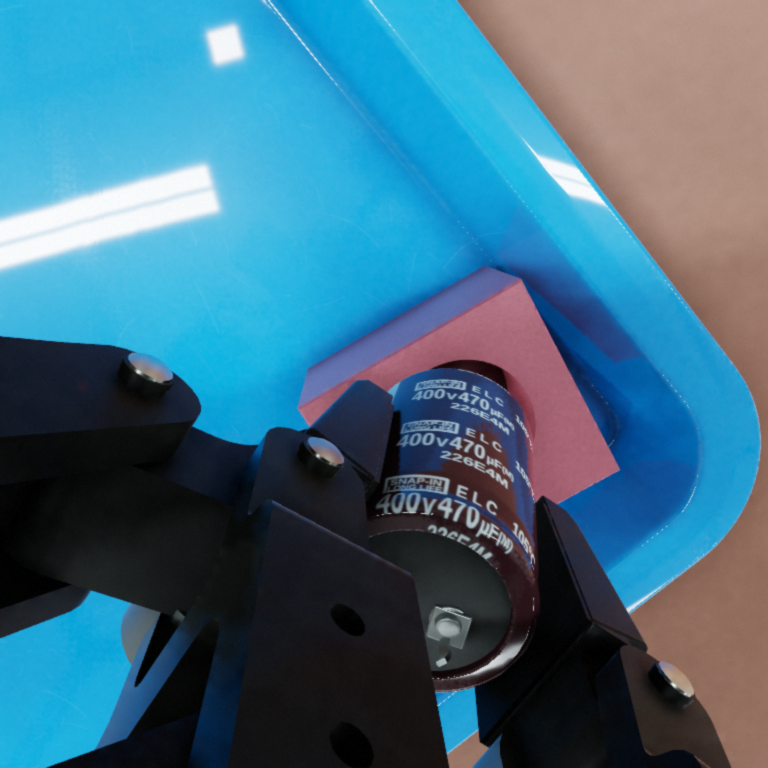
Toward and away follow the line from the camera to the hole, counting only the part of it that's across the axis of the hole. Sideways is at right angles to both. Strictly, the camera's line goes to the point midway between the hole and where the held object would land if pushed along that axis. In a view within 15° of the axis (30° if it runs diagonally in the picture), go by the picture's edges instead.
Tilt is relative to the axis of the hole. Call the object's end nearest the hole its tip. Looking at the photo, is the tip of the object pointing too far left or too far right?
It's pointing too far right.
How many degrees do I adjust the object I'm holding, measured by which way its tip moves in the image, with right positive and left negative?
-16.1°
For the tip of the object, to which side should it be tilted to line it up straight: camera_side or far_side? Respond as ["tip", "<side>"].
["tip", "far_side"]
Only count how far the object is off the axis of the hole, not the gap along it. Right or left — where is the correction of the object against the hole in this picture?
Right
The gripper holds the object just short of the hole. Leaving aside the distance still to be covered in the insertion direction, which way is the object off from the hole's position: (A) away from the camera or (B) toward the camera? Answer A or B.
B
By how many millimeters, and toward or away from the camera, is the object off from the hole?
7 mm toward the camera.
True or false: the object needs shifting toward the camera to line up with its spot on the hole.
False
